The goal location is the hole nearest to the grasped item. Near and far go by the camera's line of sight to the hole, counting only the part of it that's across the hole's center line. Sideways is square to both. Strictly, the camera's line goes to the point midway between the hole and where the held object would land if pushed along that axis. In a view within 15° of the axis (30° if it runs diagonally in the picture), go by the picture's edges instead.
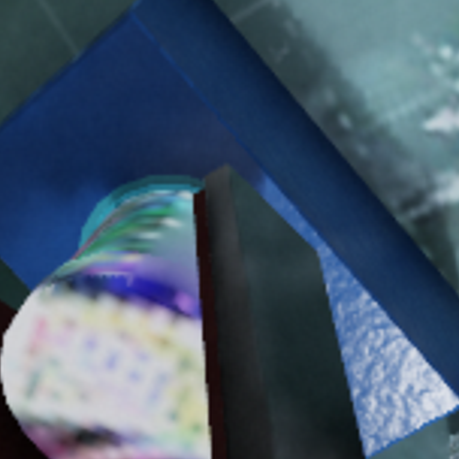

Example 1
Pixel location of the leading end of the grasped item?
(180,276)
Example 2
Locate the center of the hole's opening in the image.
(178,271)
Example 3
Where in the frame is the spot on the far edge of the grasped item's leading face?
(148,346)
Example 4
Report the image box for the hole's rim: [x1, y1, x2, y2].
[87, 184, 272, 351]
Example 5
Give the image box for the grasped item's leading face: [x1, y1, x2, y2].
[90, 189, 274, 356]
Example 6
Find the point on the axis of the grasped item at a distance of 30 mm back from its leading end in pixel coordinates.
(125,391)
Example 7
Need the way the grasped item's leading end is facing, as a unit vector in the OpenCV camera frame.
[0.23, -0.47, 0.85]
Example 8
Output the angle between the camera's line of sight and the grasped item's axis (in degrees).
32°
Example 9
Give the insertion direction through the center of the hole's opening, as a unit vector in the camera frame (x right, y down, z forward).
[0.22, -0.46, 0.86]
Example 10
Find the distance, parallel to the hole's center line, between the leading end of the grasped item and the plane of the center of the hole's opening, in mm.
18 mm
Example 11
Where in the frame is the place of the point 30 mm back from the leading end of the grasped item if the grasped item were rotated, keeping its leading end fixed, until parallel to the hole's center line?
(129,389)
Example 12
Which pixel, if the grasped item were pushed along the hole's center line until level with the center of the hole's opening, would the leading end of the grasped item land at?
(203,224)
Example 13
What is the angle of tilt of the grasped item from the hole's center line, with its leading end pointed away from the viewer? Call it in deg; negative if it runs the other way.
-1
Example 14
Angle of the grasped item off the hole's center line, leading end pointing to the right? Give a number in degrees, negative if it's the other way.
1
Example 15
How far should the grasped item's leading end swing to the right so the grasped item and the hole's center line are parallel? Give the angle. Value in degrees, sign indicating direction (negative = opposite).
-1
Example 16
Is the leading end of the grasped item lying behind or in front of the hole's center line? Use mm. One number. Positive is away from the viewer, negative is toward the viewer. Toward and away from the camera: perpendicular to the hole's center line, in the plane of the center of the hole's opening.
-10
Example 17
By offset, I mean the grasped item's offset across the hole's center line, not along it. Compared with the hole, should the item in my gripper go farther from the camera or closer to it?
It should go farther from the camera.
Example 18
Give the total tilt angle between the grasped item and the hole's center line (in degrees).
1°
